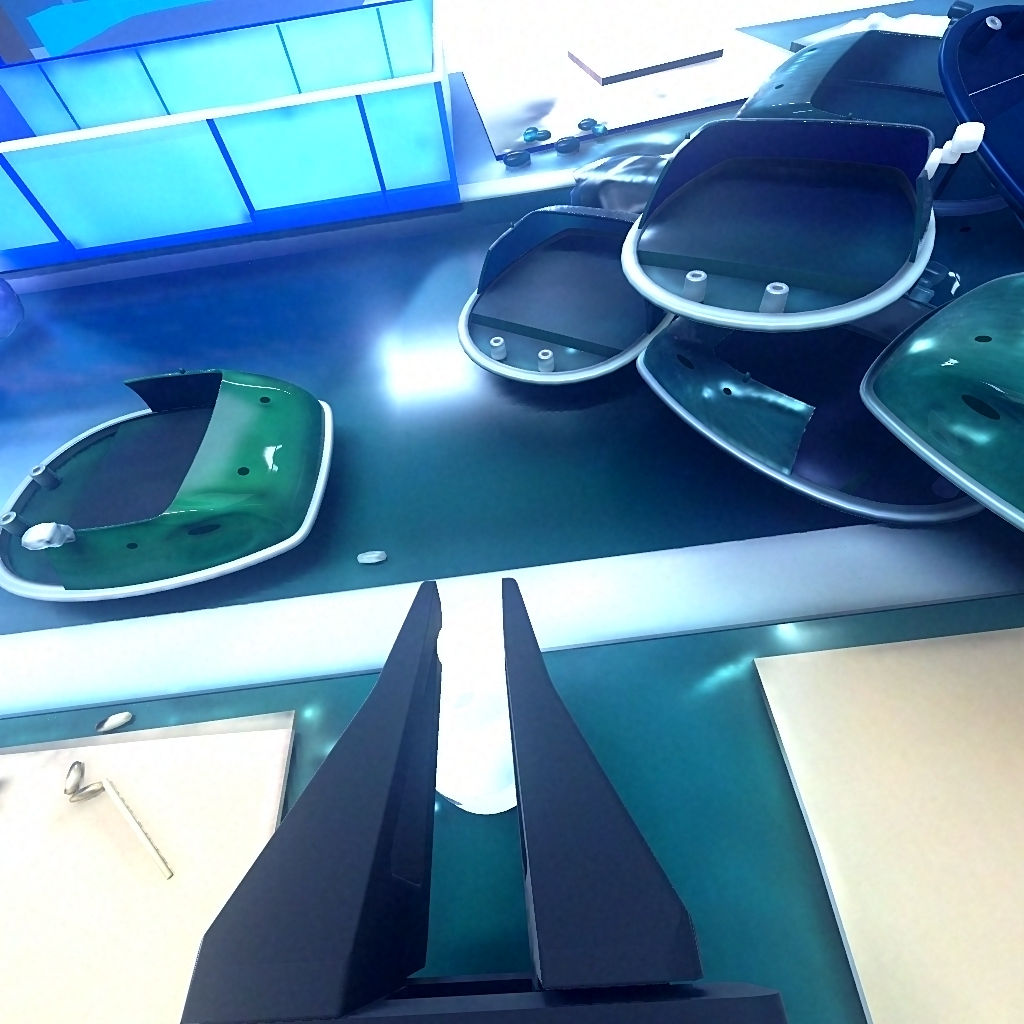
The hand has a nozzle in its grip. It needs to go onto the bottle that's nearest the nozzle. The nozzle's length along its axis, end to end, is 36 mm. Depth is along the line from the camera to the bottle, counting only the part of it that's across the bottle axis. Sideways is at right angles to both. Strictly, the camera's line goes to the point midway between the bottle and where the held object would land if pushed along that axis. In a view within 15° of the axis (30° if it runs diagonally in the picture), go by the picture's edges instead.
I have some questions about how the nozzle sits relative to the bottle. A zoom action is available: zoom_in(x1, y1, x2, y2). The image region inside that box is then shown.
zoom_in(340, 500, 590, 750)
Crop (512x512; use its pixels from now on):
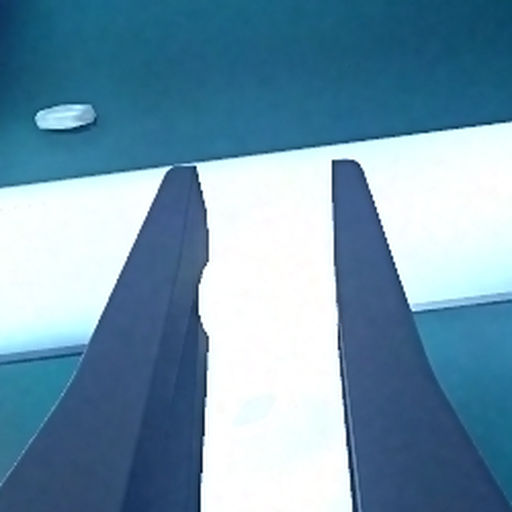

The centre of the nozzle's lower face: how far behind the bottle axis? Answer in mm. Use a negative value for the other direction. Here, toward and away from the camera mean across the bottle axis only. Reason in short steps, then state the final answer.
Bottom at (276, 311), bottle at (243, 389)
Gap along the axis ≈ 11.9 mm
Pushed straight on, it lands at (290, 344)
Its miss has a component of 17.3 px away from the viewer
Scale that way ≈ 6.98 px/mm
Offset = 17.3 / 6.98 = 2.5 mm
=> 2.5

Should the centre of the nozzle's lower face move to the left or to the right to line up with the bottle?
Left

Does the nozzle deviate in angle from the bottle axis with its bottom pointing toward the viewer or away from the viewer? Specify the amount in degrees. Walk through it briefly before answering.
If it were straight, the nozzle would be seen about 24° from end-on
It's seen about 8° from end-on
Its upper end leans 24 - 8 = 16° toward the viewer, so its bottom points away from the viewer
=> 16° away
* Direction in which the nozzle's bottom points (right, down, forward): [0.01, 0.37, 0.93]
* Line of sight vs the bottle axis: 21°
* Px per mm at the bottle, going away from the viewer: 7.1
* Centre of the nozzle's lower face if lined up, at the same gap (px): (226, 358)
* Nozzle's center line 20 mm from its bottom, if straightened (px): (249, 244)
